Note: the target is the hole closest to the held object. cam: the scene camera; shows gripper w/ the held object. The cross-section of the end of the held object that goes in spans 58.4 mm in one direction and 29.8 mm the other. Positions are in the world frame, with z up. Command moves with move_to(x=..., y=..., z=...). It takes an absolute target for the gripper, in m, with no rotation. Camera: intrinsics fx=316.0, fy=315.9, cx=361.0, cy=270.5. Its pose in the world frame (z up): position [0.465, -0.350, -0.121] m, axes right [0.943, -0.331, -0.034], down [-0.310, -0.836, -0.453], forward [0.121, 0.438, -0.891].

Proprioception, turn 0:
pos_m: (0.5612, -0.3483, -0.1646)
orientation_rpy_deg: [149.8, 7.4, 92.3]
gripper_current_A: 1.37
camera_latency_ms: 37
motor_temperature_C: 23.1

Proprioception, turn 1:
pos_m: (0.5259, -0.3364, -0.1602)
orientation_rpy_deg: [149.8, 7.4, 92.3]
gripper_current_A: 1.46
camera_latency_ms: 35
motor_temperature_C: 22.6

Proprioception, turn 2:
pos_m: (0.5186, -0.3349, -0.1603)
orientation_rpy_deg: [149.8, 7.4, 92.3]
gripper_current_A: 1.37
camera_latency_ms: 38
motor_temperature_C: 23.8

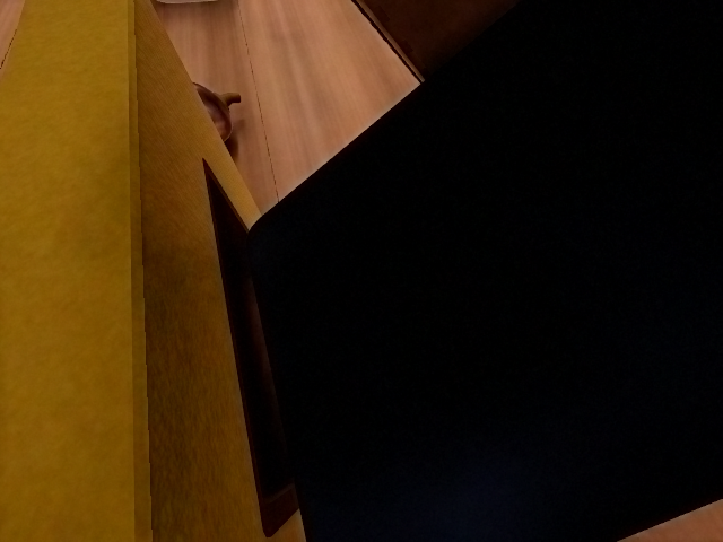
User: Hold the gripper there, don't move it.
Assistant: move_to(x=0.5186, y=-0.3349, z=-0.1603)
